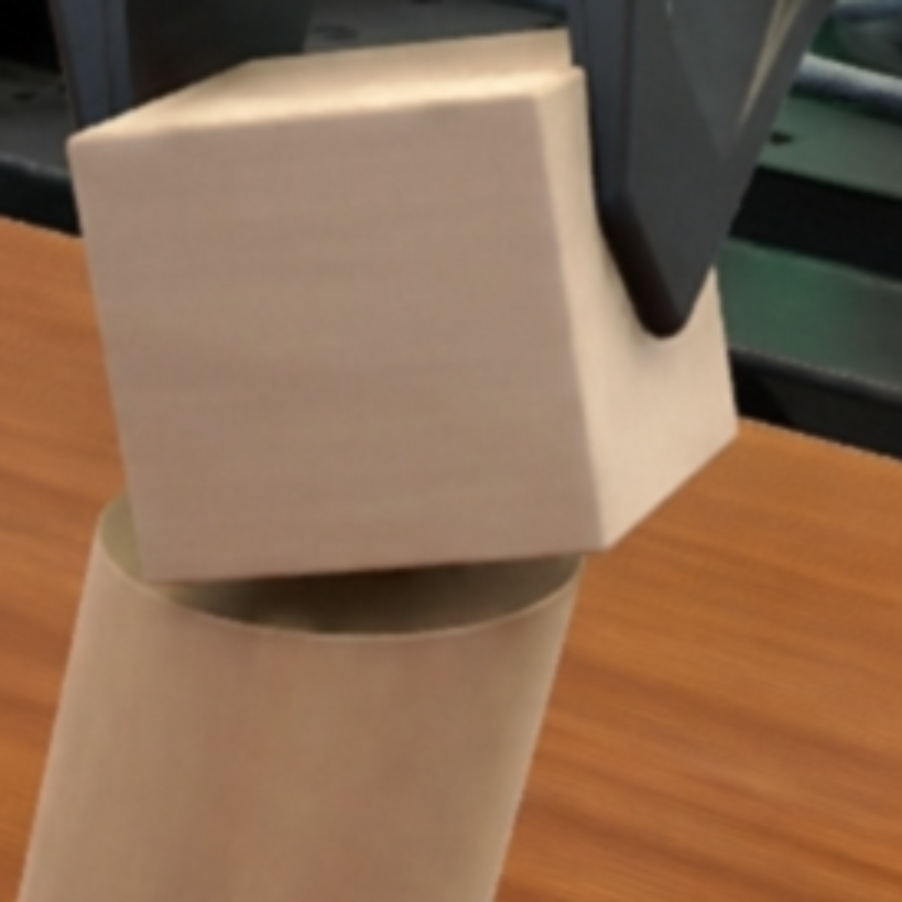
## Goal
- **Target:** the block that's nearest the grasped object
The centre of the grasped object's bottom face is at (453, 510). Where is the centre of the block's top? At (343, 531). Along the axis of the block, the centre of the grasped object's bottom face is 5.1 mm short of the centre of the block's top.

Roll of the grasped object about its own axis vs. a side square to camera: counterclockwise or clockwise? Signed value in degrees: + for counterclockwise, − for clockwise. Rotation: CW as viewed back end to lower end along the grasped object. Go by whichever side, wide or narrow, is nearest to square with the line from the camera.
-21.9

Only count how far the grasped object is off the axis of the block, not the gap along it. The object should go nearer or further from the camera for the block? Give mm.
Further, 7.6 mm.

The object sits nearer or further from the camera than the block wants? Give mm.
Nearer, 7.6 mm.

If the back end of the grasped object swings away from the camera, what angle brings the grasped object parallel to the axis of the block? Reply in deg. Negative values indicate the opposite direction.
-10.4

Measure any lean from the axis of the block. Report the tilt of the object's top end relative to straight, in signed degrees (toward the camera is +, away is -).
-10.4°
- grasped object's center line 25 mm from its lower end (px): (390, 124)
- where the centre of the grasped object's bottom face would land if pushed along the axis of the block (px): (448, 584)
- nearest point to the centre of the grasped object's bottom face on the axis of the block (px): (346, 458)
